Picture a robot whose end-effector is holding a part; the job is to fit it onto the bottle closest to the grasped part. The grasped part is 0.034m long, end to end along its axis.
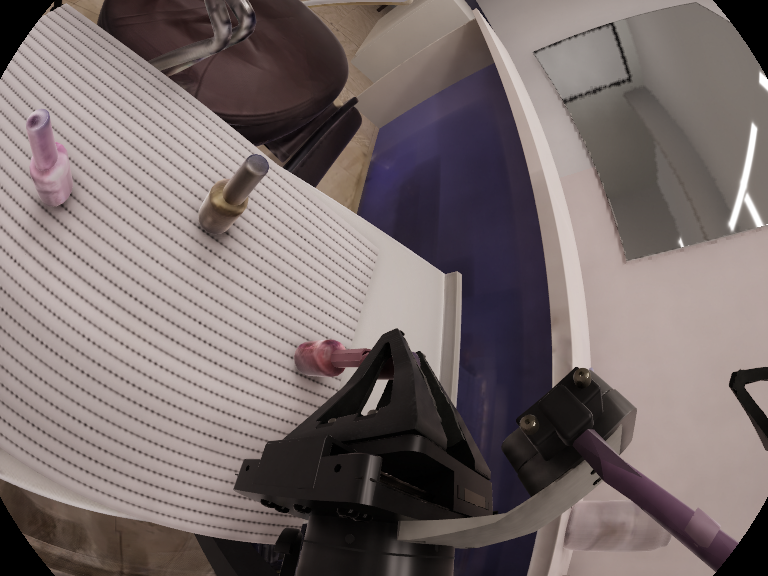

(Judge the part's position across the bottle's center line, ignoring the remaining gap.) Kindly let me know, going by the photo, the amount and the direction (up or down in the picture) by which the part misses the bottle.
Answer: Down, 5.1 mm
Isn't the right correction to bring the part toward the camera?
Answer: No
